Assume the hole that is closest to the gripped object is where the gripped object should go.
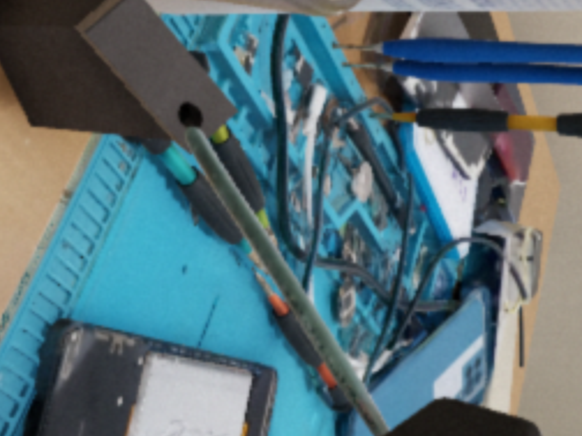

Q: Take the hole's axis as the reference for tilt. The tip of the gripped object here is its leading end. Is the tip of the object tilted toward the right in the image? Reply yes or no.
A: no
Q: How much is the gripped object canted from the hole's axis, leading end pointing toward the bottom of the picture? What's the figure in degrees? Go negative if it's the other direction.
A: -14
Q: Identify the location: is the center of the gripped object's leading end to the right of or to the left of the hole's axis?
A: left
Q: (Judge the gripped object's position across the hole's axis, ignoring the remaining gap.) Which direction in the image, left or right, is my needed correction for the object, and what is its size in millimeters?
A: Right, 6.2 mm
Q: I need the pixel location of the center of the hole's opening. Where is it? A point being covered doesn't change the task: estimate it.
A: (190, 116)
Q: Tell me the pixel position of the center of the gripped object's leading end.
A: (192, 134)
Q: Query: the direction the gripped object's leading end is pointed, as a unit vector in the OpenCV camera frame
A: [-0.25, -0.32, 0.91]
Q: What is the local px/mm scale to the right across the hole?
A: 3.7
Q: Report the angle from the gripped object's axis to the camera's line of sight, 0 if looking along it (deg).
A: 28
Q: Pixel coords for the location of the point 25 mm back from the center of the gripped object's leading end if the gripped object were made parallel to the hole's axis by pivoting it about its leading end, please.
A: (219, 153)
